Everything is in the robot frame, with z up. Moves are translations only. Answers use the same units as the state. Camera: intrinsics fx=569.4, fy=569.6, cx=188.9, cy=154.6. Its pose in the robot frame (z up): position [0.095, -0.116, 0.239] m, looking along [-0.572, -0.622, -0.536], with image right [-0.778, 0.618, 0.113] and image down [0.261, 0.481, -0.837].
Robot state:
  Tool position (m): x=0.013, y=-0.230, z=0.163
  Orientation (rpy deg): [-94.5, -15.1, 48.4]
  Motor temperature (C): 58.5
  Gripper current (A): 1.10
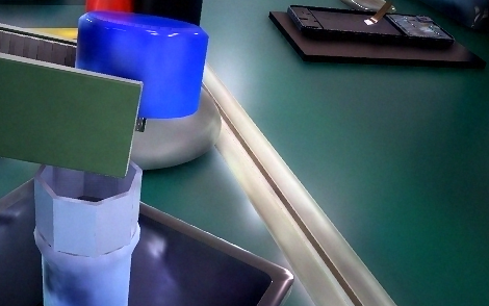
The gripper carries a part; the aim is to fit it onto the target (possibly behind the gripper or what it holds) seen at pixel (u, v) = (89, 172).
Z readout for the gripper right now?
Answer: 0.163 m

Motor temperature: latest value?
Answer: 58.5 C

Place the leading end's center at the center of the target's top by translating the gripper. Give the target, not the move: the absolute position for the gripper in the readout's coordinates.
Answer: x=0.030, y=-0.226, z=0.146
